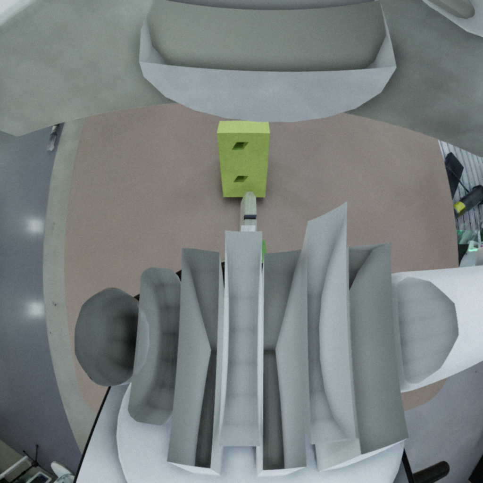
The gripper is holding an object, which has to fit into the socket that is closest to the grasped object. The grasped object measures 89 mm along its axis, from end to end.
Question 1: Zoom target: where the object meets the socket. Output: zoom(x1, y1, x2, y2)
zoom(200, 140, 300, 240)
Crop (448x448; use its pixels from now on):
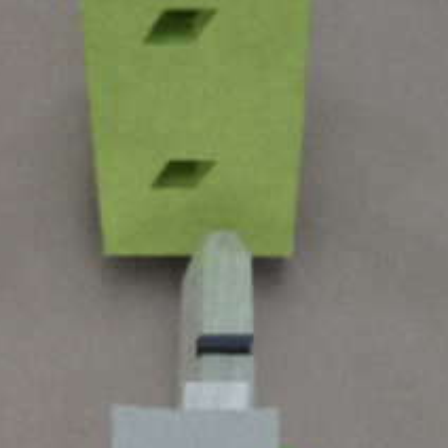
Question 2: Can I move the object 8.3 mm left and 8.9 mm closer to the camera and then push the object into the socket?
No. Tilt the object's rear end 7 degrees farther from the camera, pivoting on its leading end. Then make that move, and slide it straight in.
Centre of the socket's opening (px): (182, 174)
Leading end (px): (216, 236)
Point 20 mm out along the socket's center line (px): (179, 233)
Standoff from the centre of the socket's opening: 11.4 mm
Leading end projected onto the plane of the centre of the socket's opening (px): (217, 204)
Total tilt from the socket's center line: 7 degrees
